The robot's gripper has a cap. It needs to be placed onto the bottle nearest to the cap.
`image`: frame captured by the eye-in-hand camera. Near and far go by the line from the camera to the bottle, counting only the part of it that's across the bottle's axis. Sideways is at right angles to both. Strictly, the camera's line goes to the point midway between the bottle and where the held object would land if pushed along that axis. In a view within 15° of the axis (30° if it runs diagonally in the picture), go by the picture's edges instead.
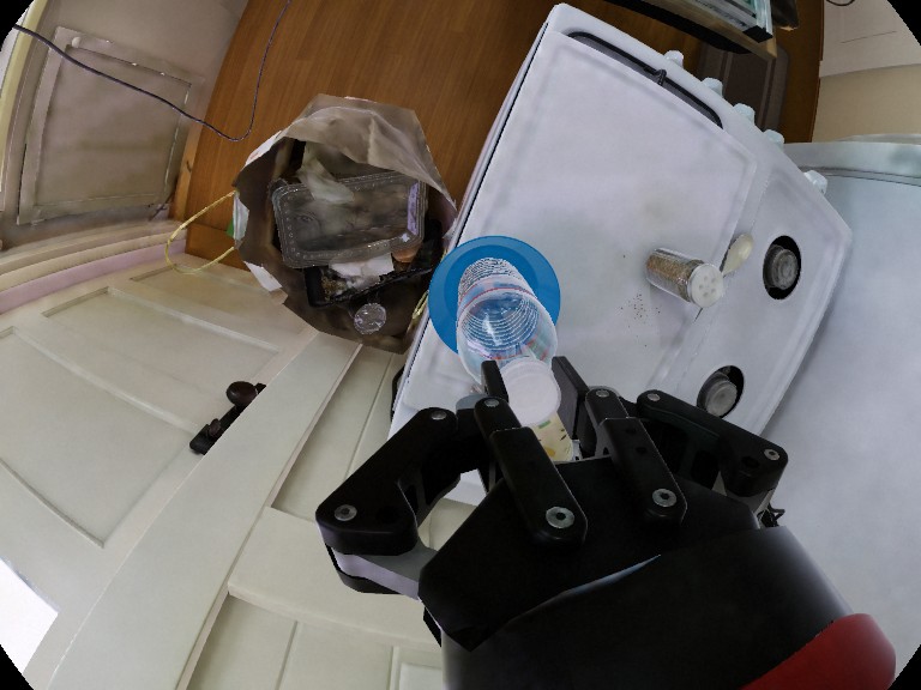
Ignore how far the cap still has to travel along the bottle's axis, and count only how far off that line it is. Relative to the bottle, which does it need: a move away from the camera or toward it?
away
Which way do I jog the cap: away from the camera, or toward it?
away
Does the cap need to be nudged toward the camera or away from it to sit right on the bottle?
Away from it
